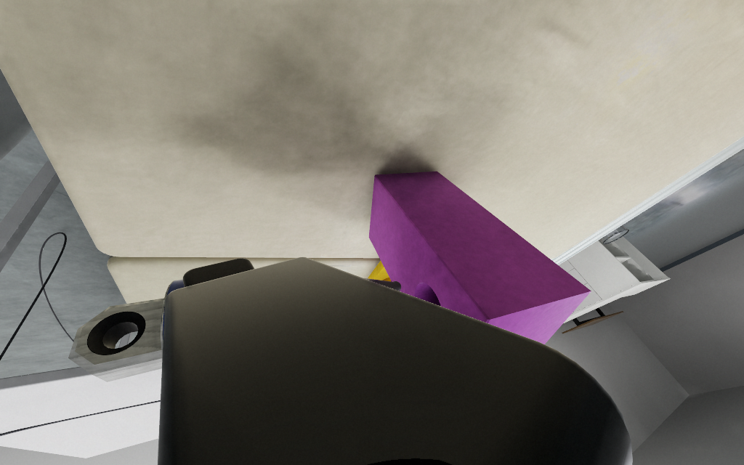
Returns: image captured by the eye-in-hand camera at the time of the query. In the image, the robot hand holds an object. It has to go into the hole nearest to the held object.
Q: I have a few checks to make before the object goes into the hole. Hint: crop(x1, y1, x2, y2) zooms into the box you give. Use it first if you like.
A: crop(330, 180, 520, 370)
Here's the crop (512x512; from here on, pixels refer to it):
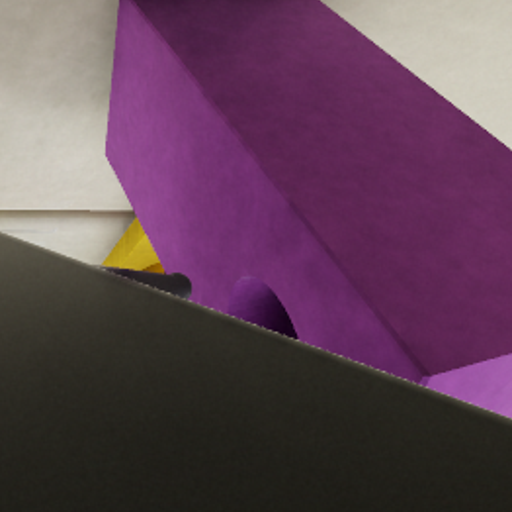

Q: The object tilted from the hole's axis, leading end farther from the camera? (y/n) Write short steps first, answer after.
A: If it were straight, the object would be seen about 68° from end-on
It's seen about 60° from end-on
Its tail end leans 68 - 60 = 8° closer to the camera, so its leading end points farther from the camera
Answer: Yes

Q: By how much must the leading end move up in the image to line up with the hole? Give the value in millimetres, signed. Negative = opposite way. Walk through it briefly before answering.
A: Leading end at [189, 285], hole at [263, 352]
Gap along the axis ≈ 11.4 mm
Pushed straight in, it lands at [240, 275]
Its miss has a component of 80.3 px up in the image
Scale that way ≈ 5.23 px/mm
Offset = 80.3 / 5.23 = 15.4 mm
Answer: -15.4

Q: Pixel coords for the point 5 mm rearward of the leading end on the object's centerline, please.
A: [168, 289]

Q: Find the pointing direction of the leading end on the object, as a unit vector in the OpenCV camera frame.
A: [0.90, -0.07, 0.44]

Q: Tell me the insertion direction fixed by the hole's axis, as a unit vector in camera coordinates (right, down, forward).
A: [0.95, -0.12, 0.30]

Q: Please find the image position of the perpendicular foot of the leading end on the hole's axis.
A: [211, 365]
